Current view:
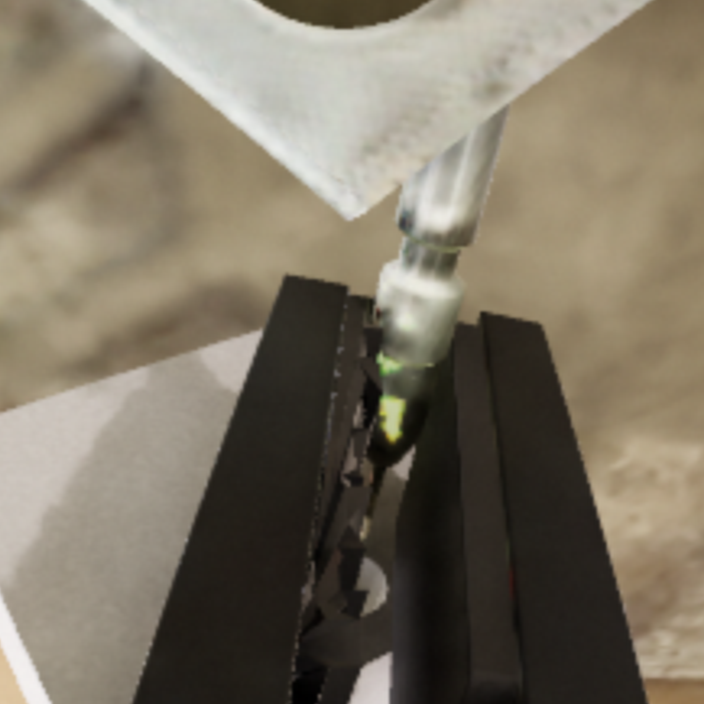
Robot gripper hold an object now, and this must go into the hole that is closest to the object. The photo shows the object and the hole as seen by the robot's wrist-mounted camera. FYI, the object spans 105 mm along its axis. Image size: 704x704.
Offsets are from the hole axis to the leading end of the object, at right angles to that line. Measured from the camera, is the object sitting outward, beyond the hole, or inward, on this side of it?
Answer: Outward

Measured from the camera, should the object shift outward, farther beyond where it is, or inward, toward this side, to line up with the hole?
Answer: Inward

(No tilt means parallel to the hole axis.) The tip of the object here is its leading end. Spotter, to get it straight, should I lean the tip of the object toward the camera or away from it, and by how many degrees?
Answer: Away from the camera, 12°
